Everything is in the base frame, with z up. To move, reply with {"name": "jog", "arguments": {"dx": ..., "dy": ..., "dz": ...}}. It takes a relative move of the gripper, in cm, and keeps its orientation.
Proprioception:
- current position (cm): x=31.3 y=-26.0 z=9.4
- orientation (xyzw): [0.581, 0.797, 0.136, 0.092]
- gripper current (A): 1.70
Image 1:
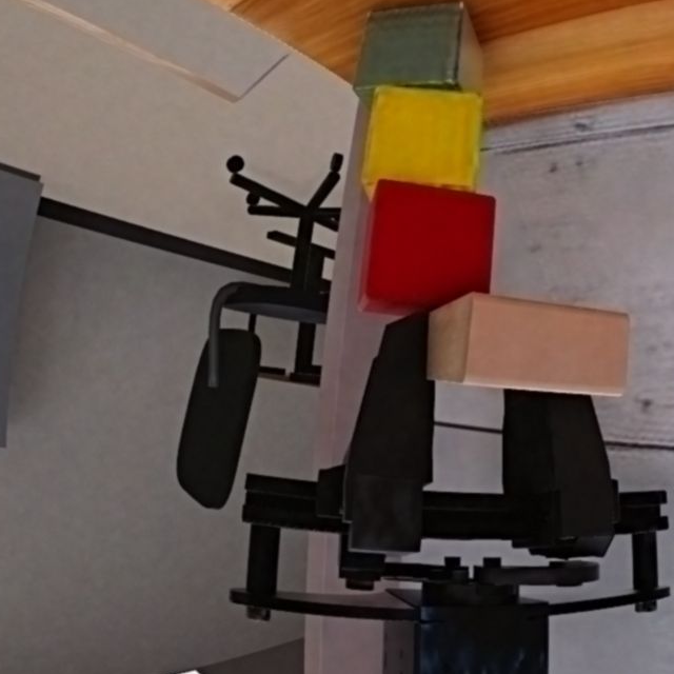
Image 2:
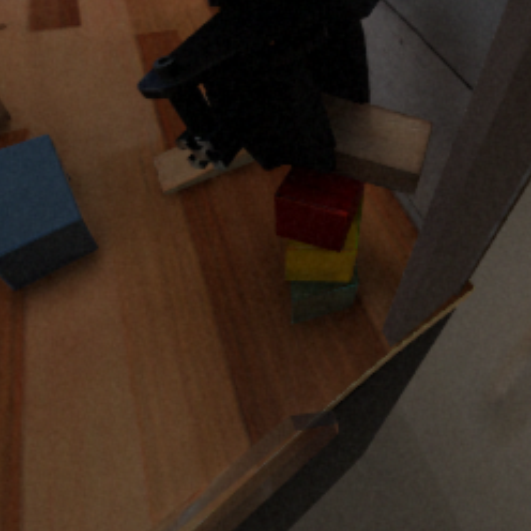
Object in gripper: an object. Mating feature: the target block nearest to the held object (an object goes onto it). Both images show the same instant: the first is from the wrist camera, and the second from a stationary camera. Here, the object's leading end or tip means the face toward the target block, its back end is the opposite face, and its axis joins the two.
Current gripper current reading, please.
1.70 A
